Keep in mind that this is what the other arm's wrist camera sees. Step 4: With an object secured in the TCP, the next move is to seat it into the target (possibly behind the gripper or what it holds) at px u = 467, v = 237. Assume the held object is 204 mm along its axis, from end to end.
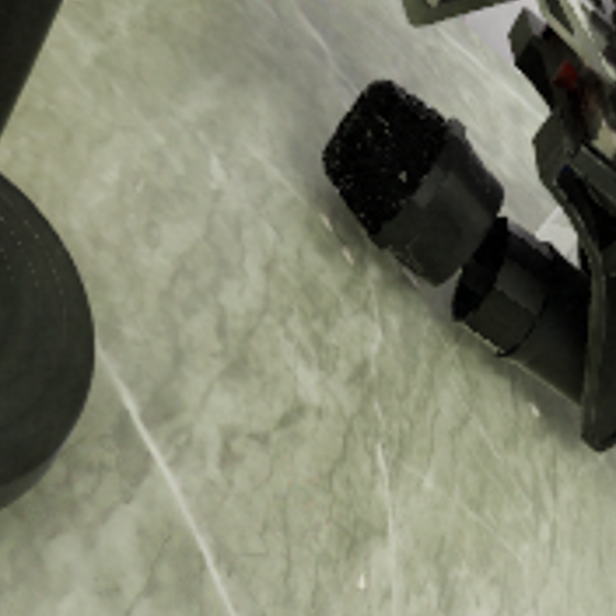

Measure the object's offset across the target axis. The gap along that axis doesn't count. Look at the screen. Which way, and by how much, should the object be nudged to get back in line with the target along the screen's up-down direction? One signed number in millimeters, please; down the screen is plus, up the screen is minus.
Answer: -4 mm
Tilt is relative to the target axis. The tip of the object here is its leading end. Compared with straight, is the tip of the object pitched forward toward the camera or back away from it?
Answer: The tip is pitched forward toward the camera.
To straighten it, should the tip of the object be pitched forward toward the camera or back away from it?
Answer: The tip should be pitched back away from the camera.
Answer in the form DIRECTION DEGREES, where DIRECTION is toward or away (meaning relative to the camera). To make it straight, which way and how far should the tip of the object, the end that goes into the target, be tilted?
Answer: away 7.7
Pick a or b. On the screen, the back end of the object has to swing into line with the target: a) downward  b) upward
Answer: a
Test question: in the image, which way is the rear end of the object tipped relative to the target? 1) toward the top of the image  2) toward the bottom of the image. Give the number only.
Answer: 1
